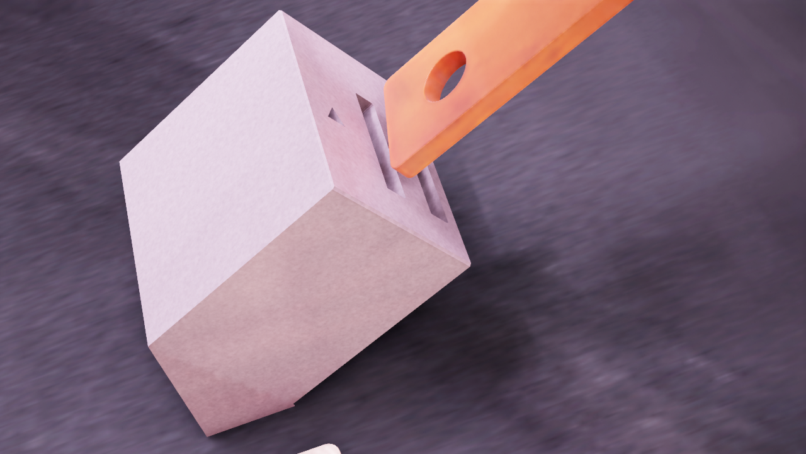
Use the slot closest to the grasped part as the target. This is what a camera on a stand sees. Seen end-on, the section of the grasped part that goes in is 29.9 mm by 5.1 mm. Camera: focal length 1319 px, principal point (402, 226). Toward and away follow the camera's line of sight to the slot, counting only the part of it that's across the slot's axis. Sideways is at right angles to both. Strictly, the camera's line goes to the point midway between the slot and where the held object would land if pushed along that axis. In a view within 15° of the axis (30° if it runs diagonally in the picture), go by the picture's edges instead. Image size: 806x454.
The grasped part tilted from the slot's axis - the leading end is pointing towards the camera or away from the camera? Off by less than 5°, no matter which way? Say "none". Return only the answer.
Away

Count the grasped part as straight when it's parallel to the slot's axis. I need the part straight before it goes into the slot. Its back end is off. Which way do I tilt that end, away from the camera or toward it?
Away from the camera.

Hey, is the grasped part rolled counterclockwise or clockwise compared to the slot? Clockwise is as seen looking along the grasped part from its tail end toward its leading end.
Clockwise

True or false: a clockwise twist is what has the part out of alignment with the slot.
True

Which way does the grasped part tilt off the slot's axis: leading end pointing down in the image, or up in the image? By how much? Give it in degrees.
Up, 0.6°

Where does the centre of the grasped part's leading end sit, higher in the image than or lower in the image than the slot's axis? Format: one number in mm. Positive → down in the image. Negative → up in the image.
0.0

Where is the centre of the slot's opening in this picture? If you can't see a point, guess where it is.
(380, 144)

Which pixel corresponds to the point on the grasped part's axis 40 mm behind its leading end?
(526, 21)

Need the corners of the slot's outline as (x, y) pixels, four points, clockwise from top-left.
(355, 92), (373, 104), (406, 199), (387, 188)

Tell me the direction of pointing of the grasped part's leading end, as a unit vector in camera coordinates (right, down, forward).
[-0.69, 0.54, 0.48]

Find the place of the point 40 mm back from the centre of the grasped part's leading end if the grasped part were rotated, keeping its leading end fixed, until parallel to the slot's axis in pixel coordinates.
(529, 16)

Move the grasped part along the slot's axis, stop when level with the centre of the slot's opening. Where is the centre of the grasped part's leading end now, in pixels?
(380, 144)
